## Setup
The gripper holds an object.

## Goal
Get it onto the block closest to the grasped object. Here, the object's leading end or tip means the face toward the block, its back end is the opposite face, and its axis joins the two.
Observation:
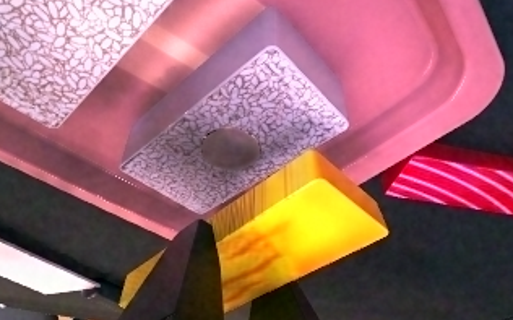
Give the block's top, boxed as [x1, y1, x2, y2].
[114, 41, 355, 217]
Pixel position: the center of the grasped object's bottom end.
(237, 242)
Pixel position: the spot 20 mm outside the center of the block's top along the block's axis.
(223, 201)
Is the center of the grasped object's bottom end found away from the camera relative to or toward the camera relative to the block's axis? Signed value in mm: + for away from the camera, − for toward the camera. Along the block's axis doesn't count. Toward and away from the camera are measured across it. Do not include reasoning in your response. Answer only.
6
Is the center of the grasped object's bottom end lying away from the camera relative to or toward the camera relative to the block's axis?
away
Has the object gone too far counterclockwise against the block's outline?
Yes
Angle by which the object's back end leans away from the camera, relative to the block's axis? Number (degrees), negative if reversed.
-5
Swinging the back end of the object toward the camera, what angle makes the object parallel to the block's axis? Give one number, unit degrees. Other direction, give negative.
-5
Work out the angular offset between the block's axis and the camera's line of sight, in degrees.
46
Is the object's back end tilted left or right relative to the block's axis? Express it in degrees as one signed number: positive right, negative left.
-1
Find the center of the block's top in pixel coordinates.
(228, 150)
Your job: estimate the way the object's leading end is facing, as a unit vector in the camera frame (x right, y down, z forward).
[0.00, -0.73, 0.68]
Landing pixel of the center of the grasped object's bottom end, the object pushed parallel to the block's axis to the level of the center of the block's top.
(241, 163)
